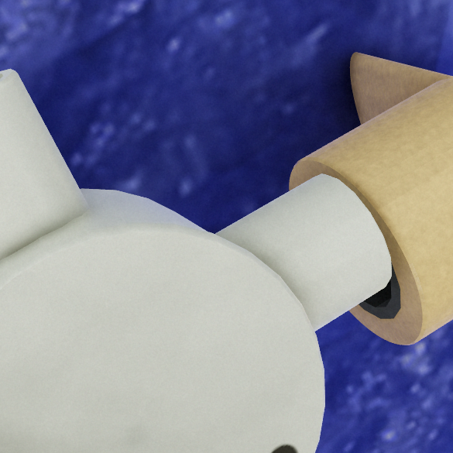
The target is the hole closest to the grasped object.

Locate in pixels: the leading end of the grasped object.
(351, 230)

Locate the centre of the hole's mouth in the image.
(350, 254)

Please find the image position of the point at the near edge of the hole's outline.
(373, 241)

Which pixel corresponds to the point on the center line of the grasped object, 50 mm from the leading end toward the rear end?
(124, 366)

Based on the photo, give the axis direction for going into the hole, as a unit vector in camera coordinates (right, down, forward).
[0.85, -0.49, 0.17]

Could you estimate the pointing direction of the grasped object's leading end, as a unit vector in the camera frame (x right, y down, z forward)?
[0.85, -0.50, 0.14]

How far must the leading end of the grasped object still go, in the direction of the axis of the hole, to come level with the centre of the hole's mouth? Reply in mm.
3.1 mm

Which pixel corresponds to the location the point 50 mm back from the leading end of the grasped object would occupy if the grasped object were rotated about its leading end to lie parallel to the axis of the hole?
(124, 365)

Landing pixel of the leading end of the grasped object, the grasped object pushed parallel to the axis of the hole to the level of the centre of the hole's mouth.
(364, 222)

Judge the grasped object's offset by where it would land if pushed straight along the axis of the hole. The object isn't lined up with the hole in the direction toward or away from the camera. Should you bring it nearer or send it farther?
Farther

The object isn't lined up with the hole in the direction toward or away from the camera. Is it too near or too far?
Too near

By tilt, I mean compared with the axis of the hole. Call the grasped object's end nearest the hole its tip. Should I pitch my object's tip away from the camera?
Yes.

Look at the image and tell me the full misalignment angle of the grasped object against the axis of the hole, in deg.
2°
